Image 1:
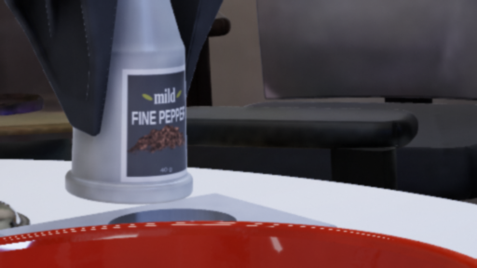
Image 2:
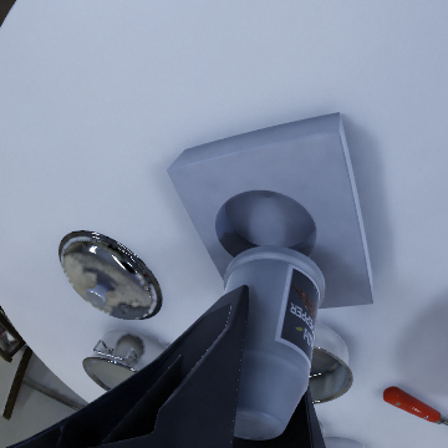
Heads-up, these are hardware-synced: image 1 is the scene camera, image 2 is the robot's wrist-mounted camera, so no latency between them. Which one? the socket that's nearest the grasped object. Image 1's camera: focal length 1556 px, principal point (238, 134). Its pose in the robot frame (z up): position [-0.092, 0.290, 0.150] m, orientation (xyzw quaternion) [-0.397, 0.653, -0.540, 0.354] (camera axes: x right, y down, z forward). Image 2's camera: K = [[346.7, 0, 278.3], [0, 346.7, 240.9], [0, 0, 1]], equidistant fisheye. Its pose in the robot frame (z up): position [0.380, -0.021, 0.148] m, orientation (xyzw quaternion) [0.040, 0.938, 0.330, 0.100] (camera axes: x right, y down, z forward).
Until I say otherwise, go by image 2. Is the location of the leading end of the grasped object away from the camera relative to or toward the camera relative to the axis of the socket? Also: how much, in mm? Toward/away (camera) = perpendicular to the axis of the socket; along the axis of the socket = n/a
15 mm away
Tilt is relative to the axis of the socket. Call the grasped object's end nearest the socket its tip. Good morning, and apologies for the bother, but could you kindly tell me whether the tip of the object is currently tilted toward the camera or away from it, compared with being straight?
Away
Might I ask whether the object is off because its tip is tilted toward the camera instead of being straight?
No
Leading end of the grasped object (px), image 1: (128, 191)
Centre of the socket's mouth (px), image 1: (172, 222)
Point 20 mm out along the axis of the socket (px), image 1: (170, 169)
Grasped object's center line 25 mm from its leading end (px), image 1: (130, 122)
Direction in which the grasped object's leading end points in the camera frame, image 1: [-0.03, 0.99, 0.17]
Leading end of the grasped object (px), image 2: (274, 283)
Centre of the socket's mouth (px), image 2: (264, 233)
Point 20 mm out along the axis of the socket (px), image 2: (255, 262)
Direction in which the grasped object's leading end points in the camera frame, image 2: [0.14, -0.58, 0.80]
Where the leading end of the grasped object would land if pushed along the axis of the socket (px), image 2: (279, 262)
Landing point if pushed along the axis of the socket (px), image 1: (130, 231)
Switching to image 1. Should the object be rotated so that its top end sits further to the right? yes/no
no
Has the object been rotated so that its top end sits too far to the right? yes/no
yes
